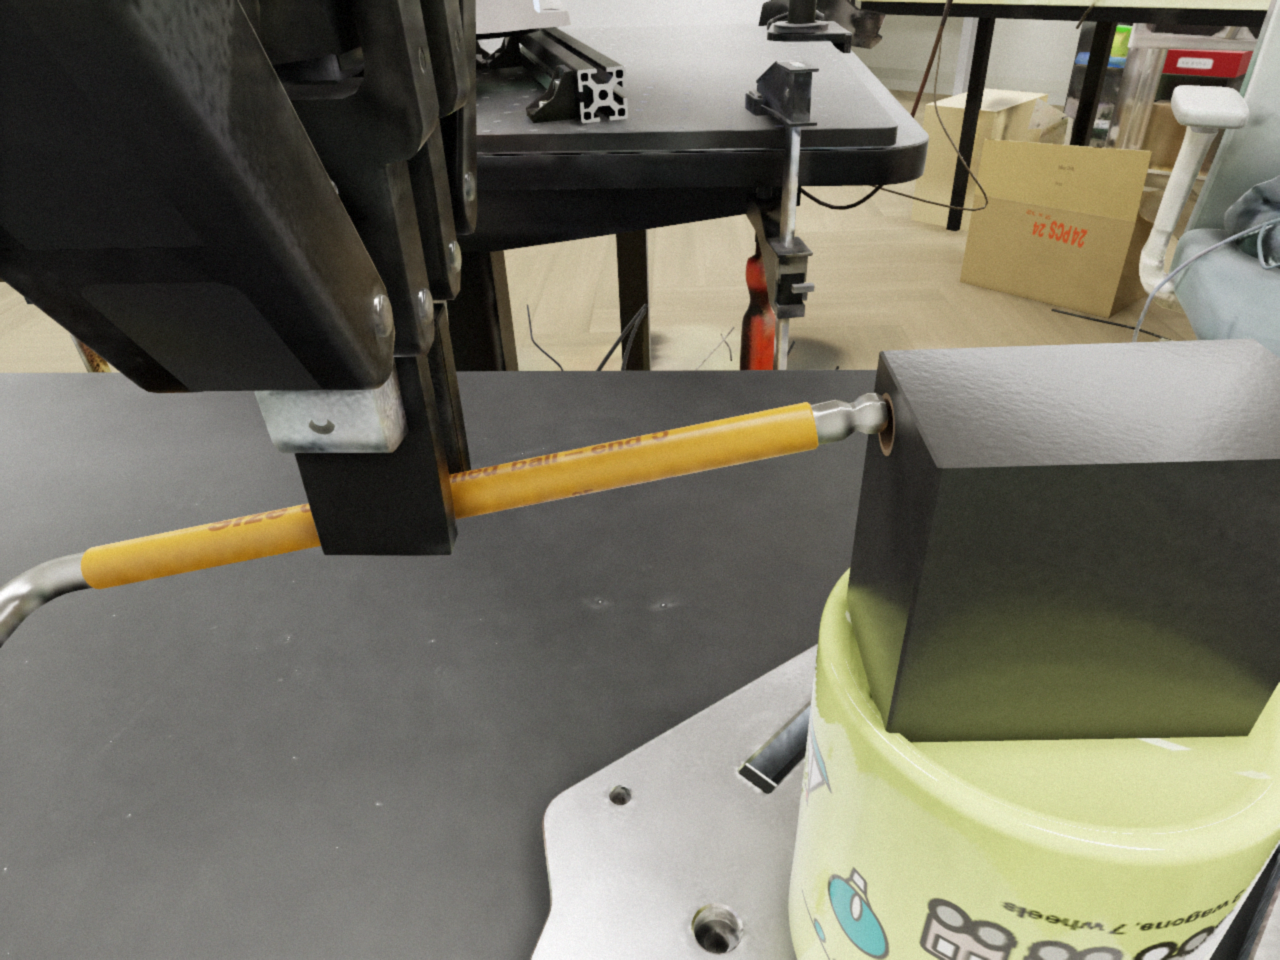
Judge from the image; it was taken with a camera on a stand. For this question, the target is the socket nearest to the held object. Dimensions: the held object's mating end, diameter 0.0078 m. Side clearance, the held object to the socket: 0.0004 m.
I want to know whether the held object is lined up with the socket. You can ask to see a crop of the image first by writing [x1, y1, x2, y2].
[740, 280, 960, 500]
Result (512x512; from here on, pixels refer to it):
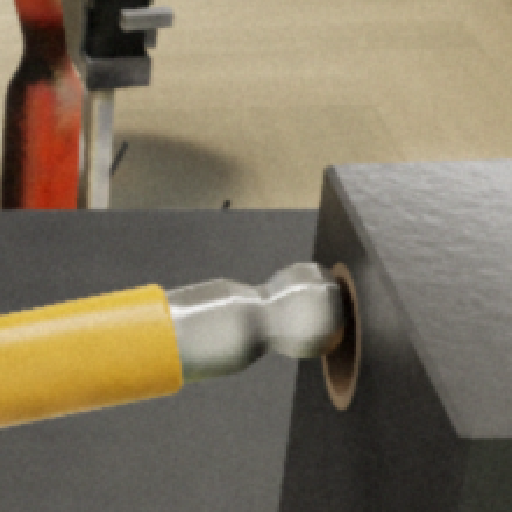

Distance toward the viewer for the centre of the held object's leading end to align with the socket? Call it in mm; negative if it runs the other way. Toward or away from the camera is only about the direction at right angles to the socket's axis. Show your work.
Leading end at x=337, y=304, socket at x=339, y=336
Gap along the axis ≈ 0.9 mm
Pushed straight in, it lands at x=351, y=303
Its miss has a component of 11.7 px toward the viewer
Scale that way ≈ 3.83 px/mm
Offset = 11.7 / 3.83 = 3.1 mm
=> -3.1

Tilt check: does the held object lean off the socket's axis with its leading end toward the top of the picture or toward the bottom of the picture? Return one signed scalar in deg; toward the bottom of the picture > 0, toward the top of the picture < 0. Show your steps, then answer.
Leading end at x=337, y=304
10 mm back along its center line: x=192, y=333
If it were straight, that would be at x=191, y=308
The difference has a component of 25.0 px toward the bottom of the picture
At about 14.53 px/mm, that's 25.0 / 14.53 = 1.7 mm
Its rear end leans asin(1.7 / 10) = 10° that way, so its leading end points toward the top of the picture
=> -10

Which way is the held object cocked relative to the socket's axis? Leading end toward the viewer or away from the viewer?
Toward

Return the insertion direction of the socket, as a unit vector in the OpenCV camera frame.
[1.00, -0.03, -0.03]

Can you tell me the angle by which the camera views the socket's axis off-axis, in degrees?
75°

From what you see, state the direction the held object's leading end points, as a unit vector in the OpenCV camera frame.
[0.97, -0.19, -0.12]

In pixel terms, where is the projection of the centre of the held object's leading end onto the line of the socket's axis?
x=326, y=336
